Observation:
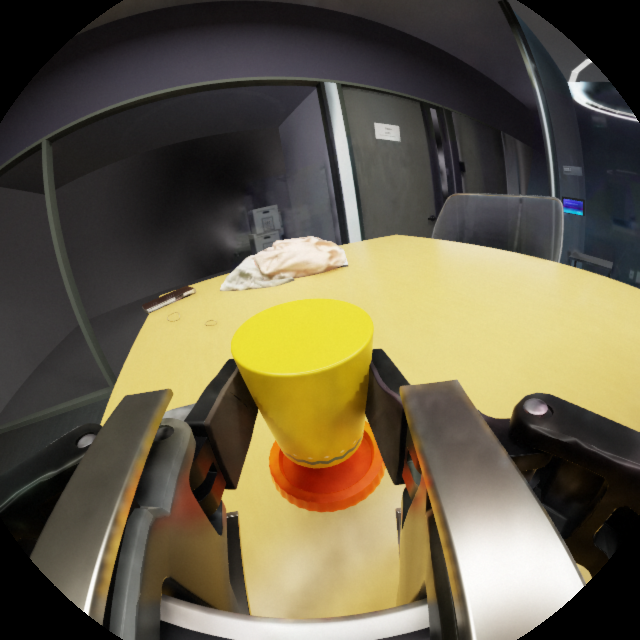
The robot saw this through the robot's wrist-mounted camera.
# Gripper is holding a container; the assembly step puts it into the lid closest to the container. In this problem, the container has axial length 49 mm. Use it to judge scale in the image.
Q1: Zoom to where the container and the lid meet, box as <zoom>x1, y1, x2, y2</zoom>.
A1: <zoom>170, 250, 460, 540</zoom>
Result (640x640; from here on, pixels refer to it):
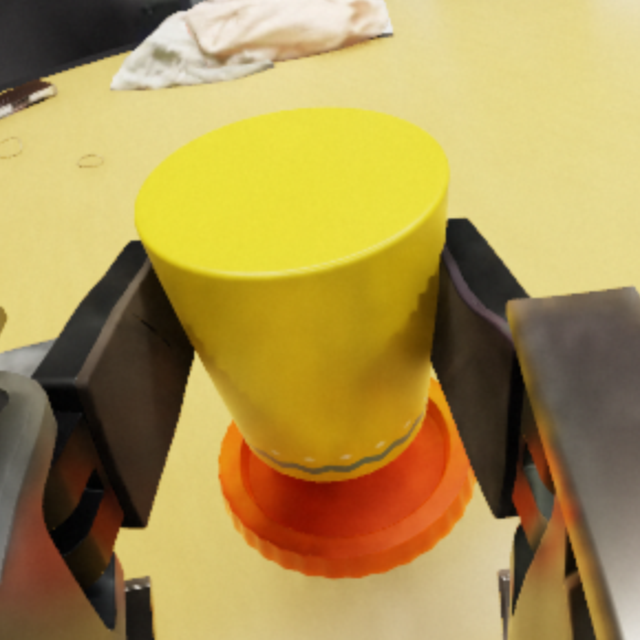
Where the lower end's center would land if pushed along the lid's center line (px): [337, 427]
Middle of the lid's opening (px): [342, 445]
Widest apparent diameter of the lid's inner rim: 208 px
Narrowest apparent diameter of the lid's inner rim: 159 px
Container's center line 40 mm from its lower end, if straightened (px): [290, 219]
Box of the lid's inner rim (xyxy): [241, 371, 447, 536]
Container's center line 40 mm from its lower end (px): [297, 227]
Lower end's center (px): [331, 402]
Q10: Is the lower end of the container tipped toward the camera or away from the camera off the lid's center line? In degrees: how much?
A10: Away, 4°
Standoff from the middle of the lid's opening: 8 mm
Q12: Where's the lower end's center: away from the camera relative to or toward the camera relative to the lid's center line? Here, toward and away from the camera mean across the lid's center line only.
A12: Away
